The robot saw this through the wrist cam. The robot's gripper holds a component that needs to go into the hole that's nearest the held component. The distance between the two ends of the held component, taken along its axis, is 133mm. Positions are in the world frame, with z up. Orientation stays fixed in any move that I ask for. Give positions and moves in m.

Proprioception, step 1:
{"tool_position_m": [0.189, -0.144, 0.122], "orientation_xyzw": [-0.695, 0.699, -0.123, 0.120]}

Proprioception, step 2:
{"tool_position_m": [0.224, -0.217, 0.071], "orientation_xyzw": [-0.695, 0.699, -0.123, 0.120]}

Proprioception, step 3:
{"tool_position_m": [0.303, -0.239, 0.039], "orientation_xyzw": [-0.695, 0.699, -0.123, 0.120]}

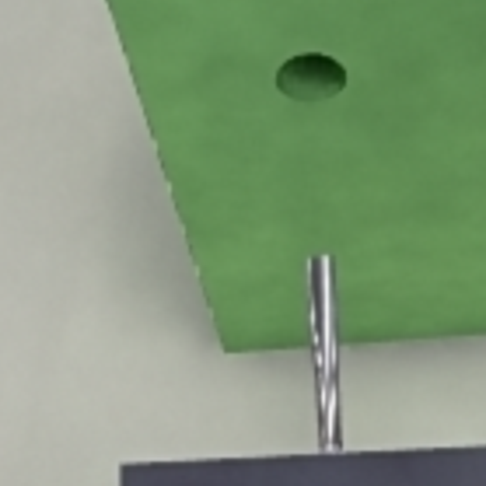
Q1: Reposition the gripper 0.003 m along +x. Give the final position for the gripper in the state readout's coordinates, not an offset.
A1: [0.306, -0.239, 0.039]
